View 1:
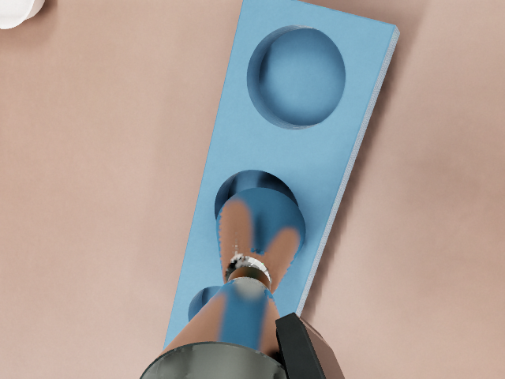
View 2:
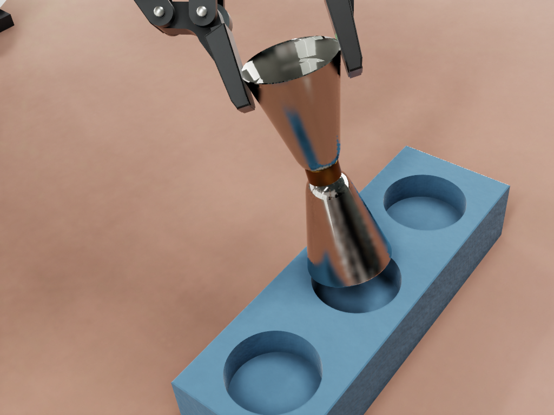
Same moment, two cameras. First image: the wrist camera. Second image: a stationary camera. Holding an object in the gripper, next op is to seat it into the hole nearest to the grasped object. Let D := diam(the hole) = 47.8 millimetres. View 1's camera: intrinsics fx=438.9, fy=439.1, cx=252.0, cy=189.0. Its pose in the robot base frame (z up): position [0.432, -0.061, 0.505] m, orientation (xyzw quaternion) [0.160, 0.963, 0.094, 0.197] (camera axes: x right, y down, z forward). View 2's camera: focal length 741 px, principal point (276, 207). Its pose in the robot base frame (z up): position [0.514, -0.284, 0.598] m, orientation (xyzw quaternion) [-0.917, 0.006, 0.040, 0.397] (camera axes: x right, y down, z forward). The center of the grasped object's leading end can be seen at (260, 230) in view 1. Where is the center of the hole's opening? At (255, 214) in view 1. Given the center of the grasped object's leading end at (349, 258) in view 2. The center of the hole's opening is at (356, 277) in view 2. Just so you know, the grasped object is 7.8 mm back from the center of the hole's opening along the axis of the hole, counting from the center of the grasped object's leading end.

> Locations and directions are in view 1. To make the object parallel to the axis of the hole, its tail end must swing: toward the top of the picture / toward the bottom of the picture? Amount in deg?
up, 4°
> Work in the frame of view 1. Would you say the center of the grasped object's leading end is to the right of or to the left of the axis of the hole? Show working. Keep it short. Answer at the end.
Leading end at (260, 230), hole at (255, 214)
Gap along the axis ≈ 7.8 mm
Pushed straight in, it lands at (265, 225)
Its miss has a component of 9.8 px to the right
Scale that way ≈ 1.82 px/mm
Offset = 9.8 / 1.82 = 5.4 mm
Answer: right
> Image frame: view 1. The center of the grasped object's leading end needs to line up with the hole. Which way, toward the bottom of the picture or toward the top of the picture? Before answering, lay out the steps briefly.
Leading end at (260, 230), hole at (255, 214)
Gap along the axis ≈ 7.8 mm
Pushed straight in, it lands at (265, 225)
Its miss has a component of 9.5 px toward the bottom of the picture
Scale that way ≈ 1.81 px/mm
Offset = 9.5 / 1.81 = 5.2 mm
Answer: up
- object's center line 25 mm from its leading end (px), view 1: (255, 252)
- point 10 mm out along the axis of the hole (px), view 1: (248, 220)
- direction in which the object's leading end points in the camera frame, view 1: [0.10, -0.32, 0.94]
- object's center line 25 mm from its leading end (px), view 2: (338, 221)
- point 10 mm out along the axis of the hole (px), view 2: (355, 265)
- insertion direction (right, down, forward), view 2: [0.08, 0.73, 0.68]
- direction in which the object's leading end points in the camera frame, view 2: [0.28, 0.80, 0.53]
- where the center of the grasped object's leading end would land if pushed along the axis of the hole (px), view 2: (349, 268)
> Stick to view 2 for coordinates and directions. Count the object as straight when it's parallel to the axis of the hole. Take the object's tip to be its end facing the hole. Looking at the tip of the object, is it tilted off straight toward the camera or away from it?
Toward
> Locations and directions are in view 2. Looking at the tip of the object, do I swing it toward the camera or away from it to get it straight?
Away
